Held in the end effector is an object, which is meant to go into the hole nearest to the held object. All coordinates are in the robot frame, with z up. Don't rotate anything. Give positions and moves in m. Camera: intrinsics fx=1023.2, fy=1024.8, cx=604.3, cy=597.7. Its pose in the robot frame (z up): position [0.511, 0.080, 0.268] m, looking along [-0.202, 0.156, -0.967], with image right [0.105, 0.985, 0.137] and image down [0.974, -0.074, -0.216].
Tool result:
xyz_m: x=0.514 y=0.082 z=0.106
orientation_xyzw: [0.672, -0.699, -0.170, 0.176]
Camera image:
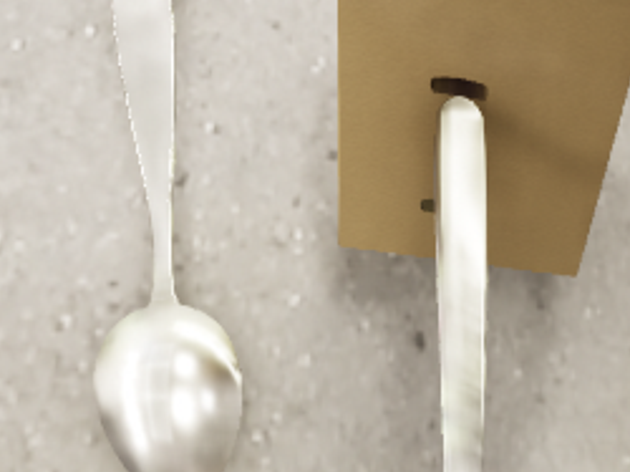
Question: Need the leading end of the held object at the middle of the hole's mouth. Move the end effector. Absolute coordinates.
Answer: x=0.511 y=0.082 z=0.107

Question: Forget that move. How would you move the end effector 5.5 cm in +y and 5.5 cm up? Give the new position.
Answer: x=0.514 y=0.137 z=0.161
